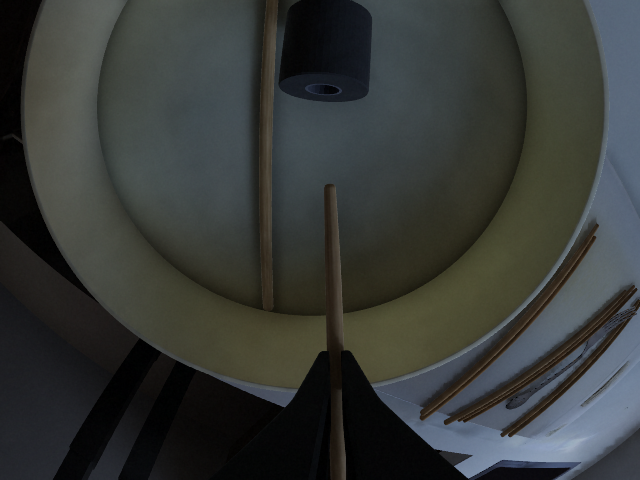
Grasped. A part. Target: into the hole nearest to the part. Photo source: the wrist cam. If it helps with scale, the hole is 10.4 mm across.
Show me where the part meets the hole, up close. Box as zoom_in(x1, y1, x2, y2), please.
zoom_in(200, 50, 430, 280)
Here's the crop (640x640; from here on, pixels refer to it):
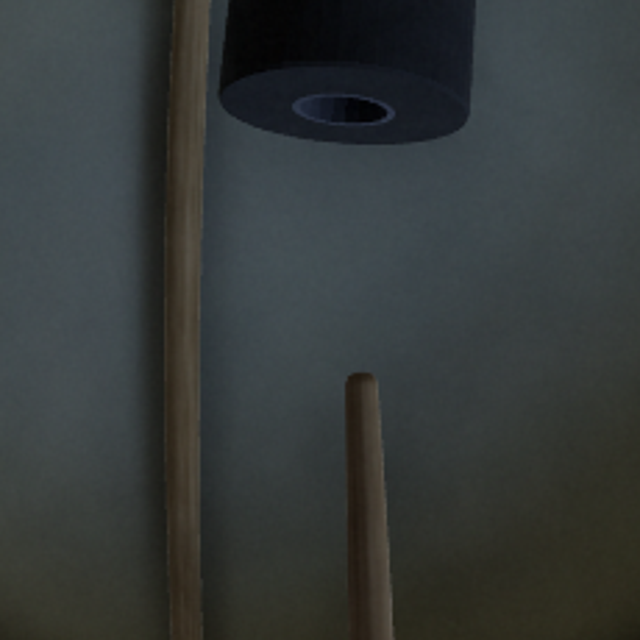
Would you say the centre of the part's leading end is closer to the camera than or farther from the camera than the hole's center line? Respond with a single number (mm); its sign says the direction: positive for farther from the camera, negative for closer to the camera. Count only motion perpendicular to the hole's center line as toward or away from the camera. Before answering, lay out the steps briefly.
Leading end at [360, 371], hole at [343, 110]
Gap along the axis ≈ 31.3 mm
Pushed straight in, it lands at [381, 106]
Its miss has a component of 6.7 px closer to the camera
Scale that way ≈ 2.63 px/mm
Offset = 6.7 / 2.63 = 2.5 mm
Answer: -2.5
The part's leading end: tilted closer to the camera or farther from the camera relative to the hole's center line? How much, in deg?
farther, 3°
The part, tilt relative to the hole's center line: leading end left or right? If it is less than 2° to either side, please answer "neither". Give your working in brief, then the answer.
Leading end at [360, 371]
30 mm back along its center line: [370, 632]
If it were straight, that would be at [339, 628]
The difference has a component of 30.3 px right
At about 8.53 px/mm, that's 30.3 / 8.53 = 3.6 mm
Its rear end leans asin(3.6 / 30) = 7° that way, so its leading end points left
Answer: left
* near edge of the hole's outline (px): [343, 96]
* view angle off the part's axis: 86°
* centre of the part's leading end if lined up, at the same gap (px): [322, 369]
